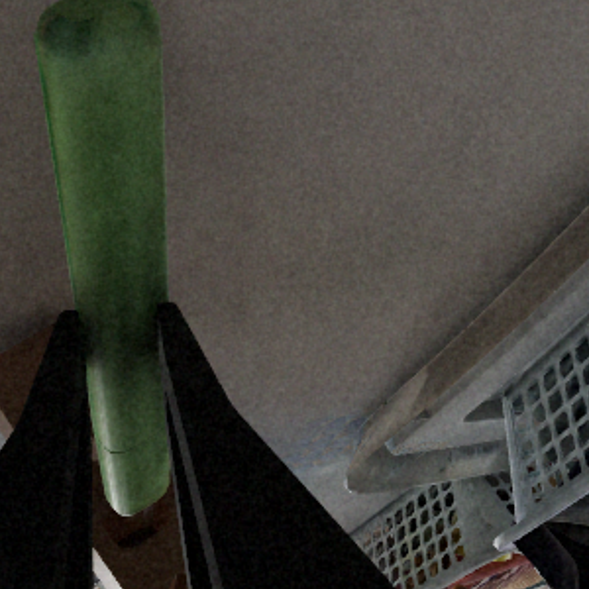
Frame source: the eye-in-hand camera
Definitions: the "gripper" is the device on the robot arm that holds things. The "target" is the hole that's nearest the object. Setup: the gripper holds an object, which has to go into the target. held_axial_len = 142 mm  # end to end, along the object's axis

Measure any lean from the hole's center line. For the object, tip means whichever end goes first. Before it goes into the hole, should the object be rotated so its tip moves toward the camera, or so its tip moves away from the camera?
It should be rotated so its tip moves away from the camera.
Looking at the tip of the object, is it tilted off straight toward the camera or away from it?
Toward
